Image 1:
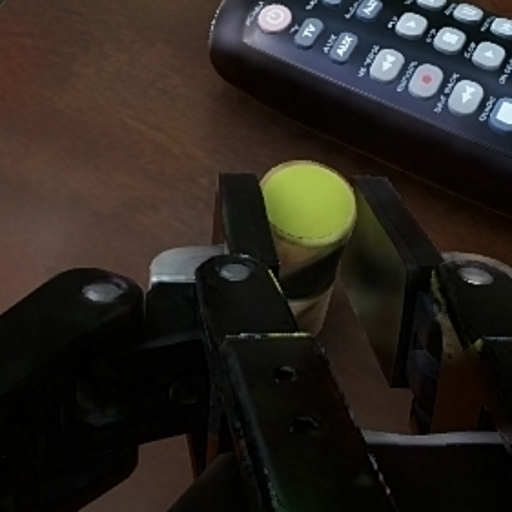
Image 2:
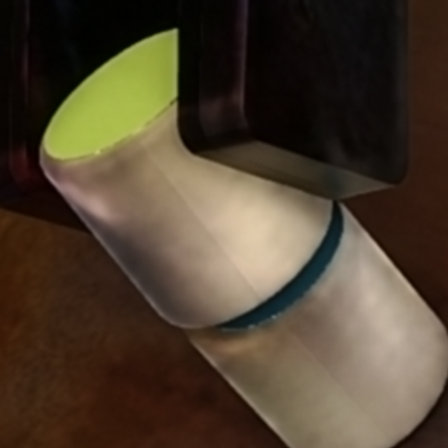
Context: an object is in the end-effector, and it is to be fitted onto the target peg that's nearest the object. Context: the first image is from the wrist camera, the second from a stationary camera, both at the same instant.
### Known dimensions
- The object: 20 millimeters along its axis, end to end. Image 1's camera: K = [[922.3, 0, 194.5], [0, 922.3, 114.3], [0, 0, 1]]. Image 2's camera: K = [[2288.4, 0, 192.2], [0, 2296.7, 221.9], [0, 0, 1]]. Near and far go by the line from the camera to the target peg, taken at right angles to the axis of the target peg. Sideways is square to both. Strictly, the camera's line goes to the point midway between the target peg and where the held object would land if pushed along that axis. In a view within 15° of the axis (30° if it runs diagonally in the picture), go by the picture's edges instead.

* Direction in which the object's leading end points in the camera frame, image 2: [0.55, 0.70, 0.44]
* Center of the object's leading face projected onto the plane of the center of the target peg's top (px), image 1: [290, 257]
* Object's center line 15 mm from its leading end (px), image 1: [304, 212]
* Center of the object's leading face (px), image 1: [291, 252]
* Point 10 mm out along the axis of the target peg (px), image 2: [194, 191]
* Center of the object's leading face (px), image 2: [247, 255]
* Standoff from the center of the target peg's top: 1.7 mm
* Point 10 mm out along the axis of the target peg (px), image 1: [297, 229]
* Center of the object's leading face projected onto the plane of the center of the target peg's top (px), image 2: [258, 268]

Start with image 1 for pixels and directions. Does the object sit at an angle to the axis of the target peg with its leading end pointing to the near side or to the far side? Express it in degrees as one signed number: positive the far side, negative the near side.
5
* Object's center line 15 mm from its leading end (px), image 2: [151, 132]
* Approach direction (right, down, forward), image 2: [0.57, 0.63, 0.53]
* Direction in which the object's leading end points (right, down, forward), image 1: [-0.07, 0.61, 0.79]
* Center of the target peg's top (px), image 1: [291, 260]
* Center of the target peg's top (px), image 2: [258, 264]
